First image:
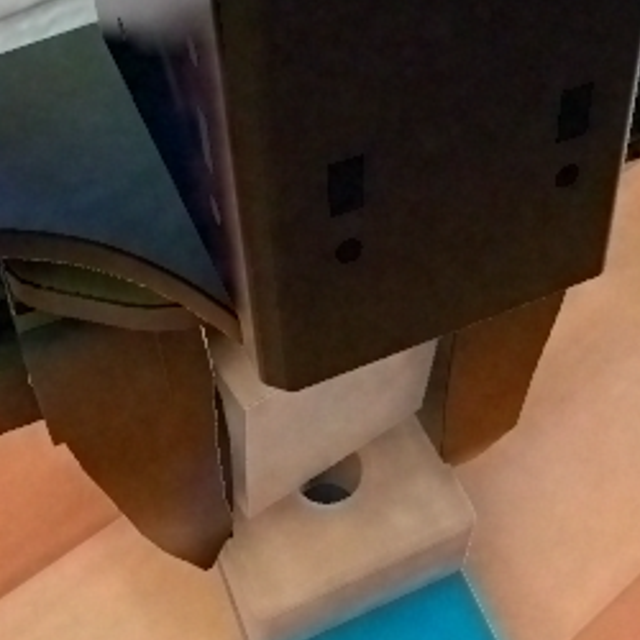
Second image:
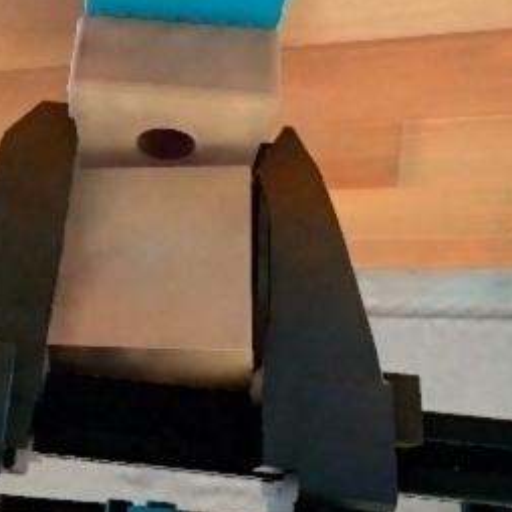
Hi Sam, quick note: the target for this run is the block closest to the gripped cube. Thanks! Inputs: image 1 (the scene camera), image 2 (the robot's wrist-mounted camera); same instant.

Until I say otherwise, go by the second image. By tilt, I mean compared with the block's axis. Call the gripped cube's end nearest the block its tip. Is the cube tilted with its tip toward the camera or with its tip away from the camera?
It's tilted 4° with its tip away from the camera.

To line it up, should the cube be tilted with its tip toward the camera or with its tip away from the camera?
Tilt it 4° with its tip toward the camera.

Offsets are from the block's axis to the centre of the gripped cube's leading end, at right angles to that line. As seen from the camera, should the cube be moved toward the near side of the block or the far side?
near

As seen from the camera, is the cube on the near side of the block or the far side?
far

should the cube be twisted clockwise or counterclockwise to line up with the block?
clockwise

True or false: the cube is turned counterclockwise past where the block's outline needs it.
True

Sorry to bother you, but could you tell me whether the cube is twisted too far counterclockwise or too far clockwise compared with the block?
Counterclockwise
